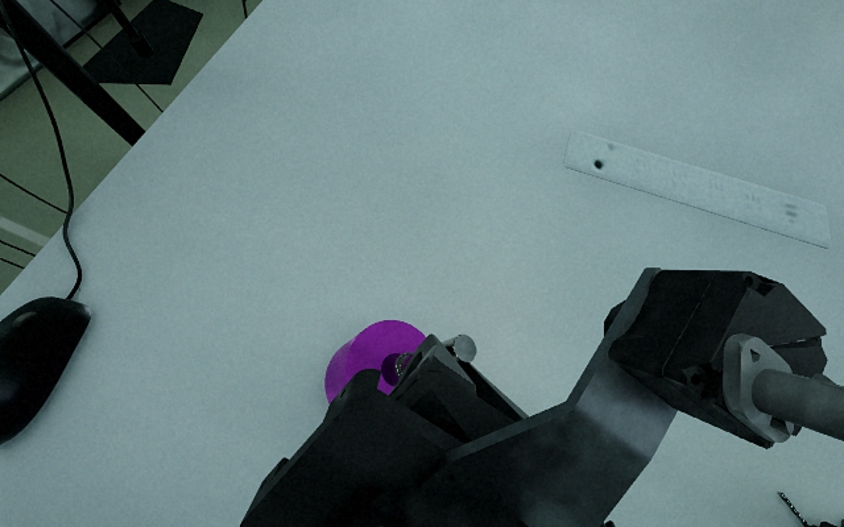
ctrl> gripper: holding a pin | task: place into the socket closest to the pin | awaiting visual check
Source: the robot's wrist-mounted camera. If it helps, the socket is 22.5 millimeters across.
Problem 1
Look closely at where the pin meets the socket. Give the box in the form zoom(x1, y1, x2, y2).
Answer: zoom(340, 300, 480, 440)
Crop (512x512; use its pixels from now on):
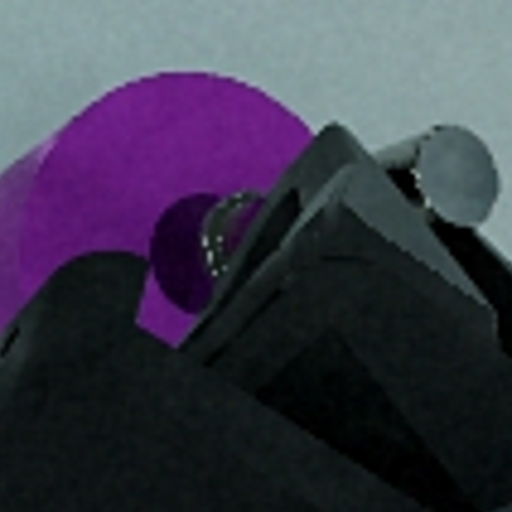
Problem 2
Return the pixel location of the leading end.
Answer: [247, 248]
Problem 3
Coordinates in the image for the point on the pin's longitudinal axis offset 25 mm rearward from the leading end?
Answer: [316, 224]
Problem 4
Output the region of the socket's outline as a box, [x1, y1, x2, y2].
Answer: [149, 193, 258, 316]
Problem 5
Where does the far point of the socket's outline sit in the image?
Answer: [254, 235]
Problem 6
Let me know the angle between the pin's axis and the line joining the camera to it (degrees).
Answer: 27.4°
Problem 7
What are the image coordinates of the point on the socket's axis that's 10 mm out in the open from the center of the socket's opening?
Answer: [227, 245]
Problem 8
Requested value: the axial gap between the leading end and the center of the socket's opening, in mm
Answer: 20 mm
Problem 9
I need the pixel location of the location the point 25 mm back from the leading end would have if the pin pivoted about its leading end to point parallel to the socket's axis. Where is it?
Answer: [316, 222]
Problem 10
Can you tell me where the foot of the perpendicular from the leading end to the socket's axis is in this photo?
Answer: [252, 235]
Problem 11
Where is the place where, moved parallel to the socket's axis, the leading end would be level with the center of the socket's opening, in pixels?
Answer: [200, 265]
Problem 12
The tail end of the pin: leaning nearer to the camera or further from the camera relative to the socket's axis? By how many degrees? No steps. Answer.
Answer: Nearer, 0.4°
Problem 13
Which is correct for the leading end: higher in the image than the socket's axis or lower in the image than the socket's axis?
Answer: Lower
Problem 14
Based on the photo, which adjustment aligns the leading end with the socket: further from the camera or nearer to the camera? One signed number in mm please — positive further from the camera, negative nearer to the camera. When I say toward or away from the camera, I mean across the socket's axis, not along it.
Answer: 2
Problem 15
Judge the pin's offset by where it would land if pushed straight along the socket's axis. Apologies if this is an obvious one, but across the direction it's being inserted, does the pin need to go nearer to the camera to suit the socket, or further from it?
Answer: further
